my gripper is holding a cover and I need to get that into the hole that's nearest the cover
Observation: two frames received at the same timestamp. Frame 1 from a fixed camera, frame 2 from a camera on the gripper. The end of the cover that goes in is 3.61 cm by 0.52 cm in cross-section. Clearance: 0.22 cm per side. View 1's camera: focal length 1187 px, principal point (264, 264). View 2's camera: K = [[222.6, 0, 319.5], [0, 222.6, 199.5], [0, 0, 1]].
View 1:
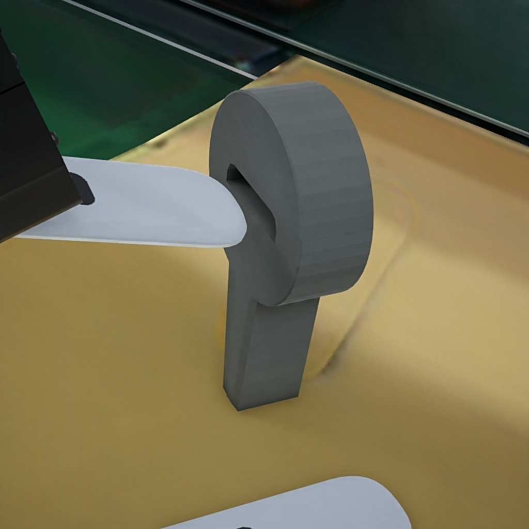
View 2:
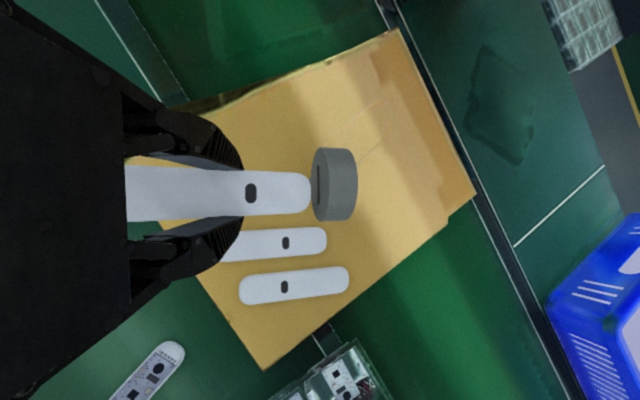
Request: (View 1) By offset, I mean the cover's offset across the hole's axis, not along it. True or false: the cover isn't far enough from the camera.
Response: True
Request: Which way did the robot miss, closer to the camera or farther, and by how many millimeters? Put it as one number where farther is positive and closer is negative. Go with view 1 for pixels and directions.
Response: -9 mm
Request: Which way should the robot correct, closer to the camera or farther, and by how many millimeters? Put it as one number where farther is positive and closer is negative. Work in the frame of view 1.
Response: +9 mm
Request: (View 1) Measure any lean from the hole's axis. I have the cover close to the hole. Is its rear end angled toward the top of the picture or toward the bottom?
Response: Top
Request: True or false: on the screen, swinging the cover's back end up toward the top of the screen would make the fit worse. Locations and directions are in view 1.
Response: True
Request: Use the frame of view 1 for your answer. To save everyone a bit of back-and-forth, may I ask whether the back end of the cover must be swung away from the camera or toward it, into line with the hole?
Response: Away
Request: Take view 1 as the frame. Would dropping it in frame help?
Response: No
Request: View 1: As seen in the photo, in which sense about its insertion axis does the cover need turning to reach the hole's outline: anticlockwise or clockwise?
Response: anticlockwise
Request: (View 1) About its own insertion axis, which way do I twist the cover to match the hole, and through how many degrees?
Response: Counterclockwise, through 6 degrees.
